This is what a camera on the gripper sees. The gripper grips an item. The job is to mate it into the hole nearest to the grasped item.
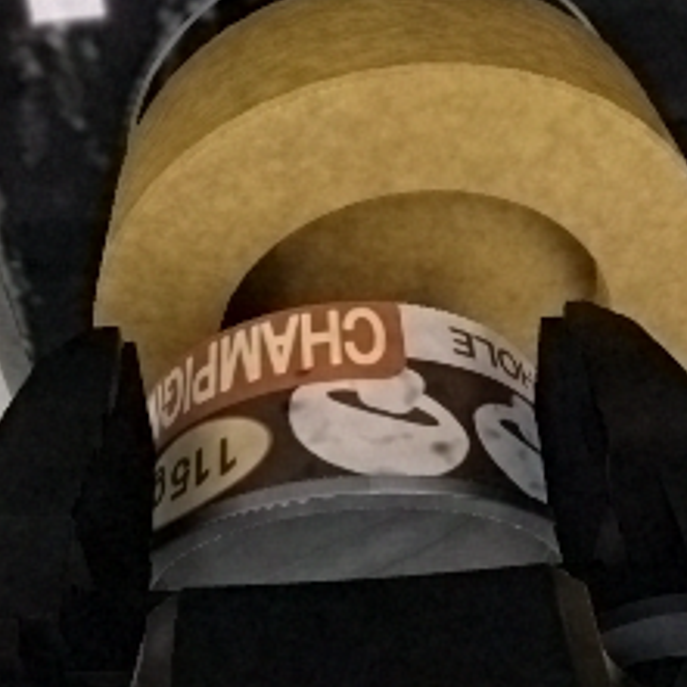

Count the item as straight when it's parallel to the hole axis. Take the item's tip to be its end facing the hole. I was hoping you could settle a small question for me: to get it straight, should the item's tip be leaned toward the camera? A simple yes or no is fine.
No
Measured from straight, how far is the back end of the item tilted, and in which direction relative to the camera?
7°, away from the camera
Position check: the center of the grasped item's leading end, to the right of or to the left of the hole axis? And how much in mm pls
left, 13 mm
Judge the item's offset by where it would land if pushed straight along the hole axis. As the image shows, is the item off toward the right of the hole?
No
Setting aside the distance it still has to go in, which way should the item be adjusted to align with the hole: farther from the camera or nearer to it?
Nearer
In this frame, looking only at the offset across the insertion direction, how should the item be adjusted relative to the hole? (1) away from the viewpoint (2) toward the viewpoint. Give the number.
2
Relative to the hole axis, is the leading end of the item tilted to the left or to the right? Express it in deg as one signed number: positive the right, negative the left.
1
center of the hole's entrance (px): (418, 354)
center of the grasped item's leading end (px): (345, 433)
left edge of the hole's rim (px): (221, 377)
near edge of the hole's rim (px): (403, 192)
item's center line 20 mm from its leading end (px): (353, 545)
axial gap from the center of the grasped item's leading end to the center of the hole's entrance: 11 mm
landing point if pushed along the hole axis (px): (341, 381)
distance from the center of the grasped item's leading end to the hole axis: 14 mm
